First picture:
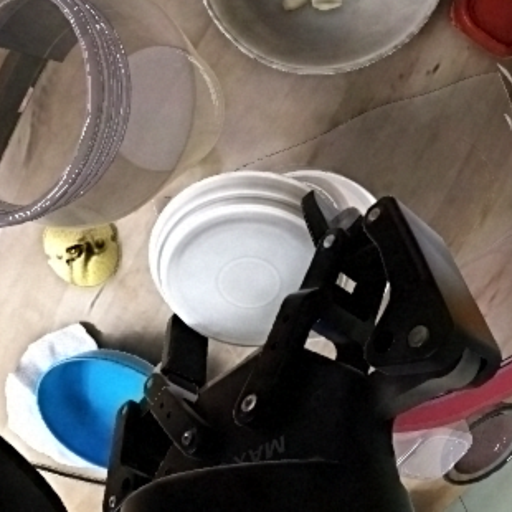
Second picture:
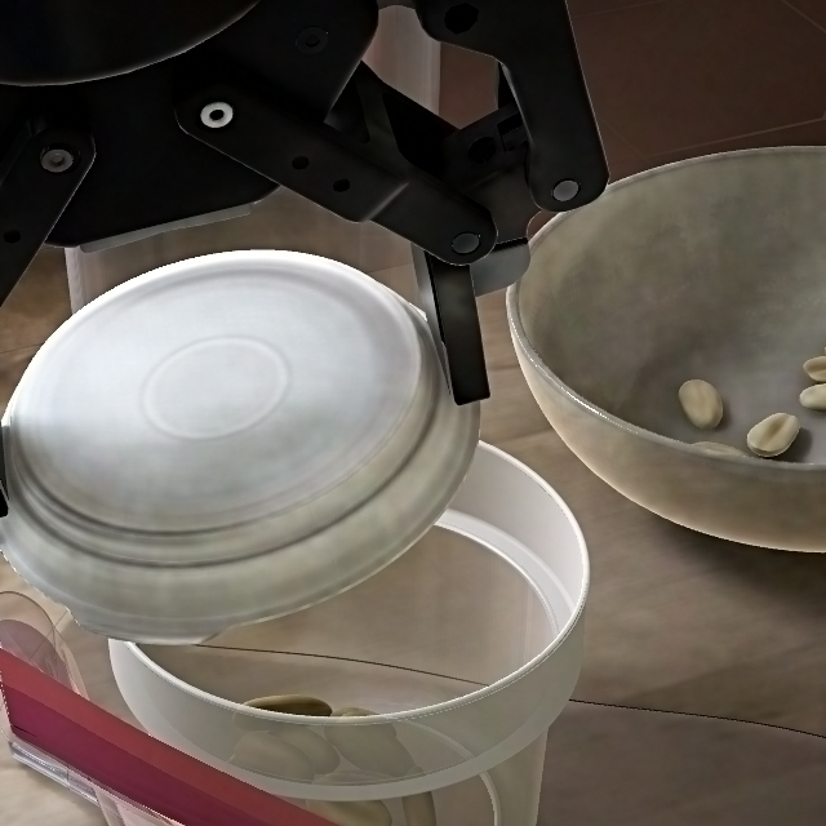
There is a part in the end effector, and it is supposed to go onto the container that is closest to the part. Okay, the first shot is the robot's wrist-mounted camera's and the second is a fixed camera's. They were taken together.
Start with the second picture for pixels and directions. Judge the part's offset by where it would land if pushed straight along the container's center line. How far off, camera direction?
19.3 mm too far from the camera.
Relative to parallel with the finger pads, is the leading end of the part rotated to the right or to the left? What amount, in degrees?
0 deg
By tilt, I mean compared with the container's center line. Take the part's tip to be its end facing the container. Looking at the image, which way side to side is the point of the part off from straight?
Right
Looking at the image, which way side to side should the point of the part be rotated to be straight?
Left
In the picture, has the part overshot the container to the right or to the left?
It has overshot to the left.
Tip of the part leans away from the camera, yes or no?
Yes
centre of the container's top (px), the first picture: [308, 261]
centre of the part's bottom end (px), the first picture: [251, 268]
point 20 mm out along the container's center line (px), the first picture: [313, 276]
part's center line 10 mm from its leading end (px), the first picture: [250, 280]
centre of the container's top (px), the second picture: [343, 554]
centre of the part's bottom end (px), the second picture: [229, 447]
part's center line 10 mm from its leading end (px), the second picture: [218, 410]
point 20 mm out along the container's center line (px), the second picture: [341, 467]
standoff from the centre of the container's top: 11.9 mm
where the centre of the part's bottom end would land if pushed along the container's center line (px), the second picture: [231, 498]
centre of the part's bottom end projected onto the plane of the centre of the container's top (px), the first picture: [251, 260]
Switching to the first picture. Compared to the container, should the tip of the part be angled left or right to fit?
Left.
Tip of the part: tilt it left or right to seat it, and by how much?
Left by 4°
